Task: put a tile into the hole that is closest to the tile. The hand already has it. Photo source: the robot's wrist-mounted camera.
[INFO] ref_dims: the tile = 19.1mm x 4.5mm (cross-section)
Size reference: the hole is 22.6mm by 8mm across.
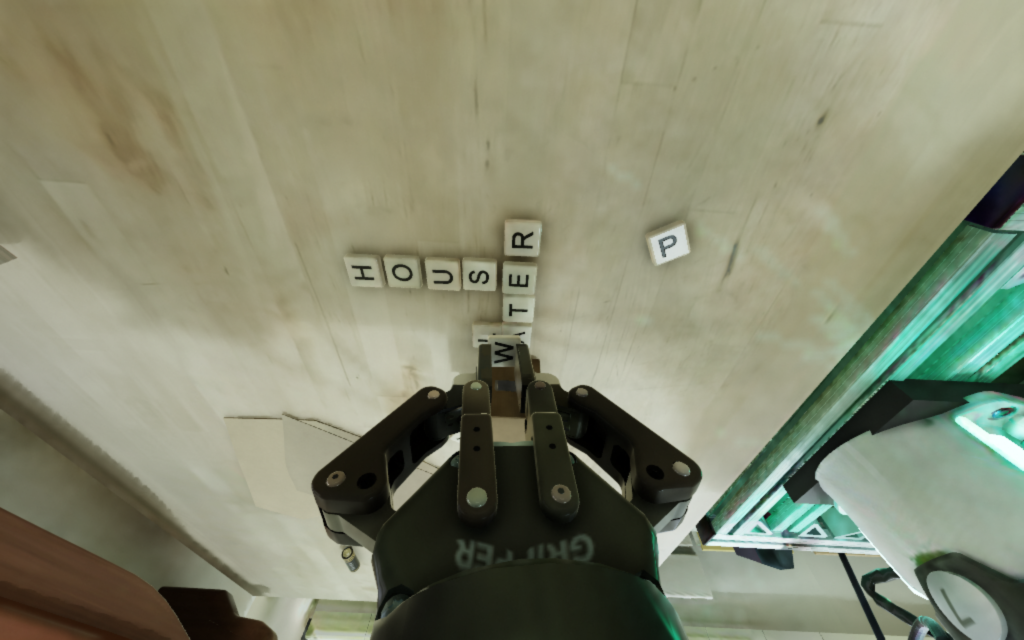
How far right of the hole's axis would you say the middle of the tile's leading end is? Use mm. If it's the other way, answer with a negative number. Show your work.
Leading end at (503, 365), hole at (515, 386)
Gap along the axis ≈ 17.0 mm
Pushed straight in, it lands at (502, 385)
Its miss has a component of 12.7 px left
Scale that way ≈ 1.58 px/mm
Offset = 12.7 / 1.58 = 8.0 mm
Answer: -8.0
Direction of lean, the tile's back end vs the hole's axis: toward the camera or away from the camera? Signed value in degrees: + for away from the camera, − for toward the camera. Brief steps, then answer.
If it were straight, the tile would be seen about 46° from end-on
It's seen about 62° from end-on
Its back end leans 62 - 46 = 16° away from the camera, so its leading end points toward the camera
Answer: 16
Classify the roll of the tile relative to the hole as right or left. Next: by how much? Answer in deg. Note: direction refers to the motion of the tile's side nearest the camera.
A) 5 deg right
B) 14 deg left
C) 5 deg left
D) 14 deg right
A
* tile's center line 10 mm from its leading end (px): (503, 350)
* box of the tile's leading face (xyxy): [487, 363, 519, 367]
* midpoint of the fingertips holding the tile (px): (503, 357)
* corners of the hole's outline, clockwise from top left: (497, 380), (532, 382), (533, 391), (497, 390)
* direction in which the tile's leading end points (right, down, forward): [-0.04, 0.94, 0.34]
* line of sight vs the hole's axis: 43 deg
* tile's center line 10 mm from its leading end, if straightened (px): (503, 353)
